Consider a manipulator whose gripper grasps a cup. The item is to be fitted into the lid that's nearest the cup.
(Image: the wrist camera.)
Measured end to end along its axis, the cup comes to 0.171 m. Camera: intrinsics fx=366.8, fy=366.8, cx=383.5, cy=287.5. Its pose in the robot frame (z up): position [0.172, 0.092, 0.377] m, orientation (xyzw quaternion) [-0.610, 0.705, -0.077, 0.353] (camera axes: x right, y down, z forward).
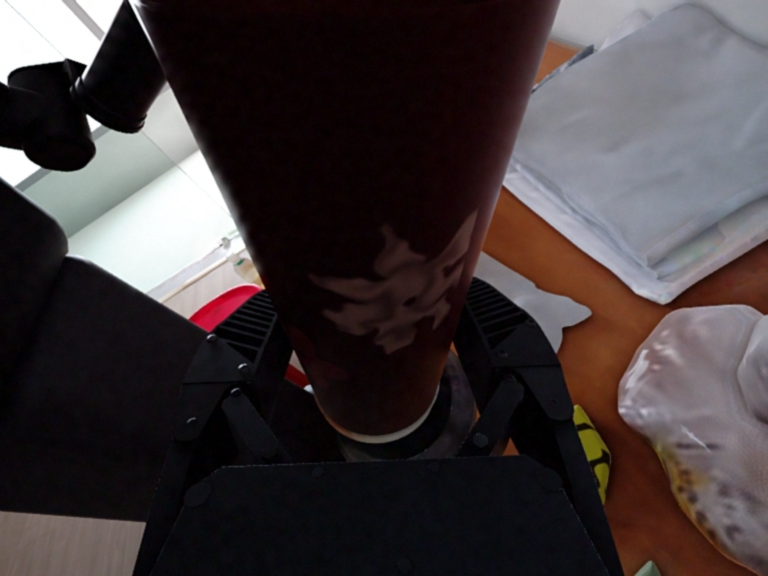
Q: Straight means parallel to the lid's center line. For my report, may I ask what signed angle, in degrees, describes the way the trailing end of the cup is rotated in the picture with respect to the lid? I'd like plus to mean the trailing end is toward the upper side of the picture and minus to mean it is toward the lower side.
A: +7°

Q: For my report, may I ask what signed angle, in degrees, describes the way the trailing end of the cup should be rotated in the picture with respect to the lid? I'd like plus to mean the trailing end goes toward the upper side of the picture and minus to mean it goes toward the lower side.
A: -7°

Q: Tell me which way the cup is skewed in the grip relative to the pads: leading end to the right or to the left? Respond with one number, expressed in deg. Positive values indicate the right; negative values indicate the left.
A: 0

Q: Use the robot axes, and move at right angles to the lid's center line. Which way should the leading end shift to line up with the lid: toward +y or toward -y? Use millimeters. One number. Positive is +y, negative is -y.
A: -0.2

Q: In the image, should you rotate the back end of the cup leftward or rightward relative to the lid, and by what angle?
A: Leftward, 23°

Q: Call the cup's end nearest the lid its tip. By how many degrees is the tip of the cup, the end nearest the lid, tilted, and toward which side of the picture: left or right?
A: 23° to the left

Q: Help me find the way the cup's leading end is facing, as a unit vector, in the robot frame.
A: [-0.13, 0.39, -0.91]

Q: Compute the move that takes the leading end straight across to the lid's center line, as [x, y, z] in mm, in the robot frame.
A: [0.4, -0.2, 0.0]

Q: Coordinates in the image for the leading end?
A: [376, 384]

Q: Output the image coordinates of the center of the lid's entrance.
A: [393, 397]

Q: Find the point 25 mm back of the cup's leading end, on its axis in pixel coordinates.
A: [374, 358]

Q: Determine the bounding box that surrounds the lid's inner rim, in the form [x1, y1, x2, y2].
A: [341, 342, 452, 462]

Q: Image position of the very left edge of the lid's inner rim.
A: [341, 405]

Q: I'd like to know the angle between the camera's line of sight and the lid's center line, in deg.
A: 29°

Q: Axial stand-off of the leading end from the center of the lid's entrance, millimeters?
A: 24.2 mm

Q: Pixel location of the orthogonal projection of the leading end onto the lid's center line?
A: [376, 383]

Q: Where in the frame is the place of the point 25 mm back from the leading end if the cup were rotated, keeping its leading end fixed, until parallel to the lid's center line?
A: [355, 366]

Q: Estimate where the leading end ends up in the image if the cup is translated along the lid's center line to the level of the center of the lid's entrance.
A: [393, 398]
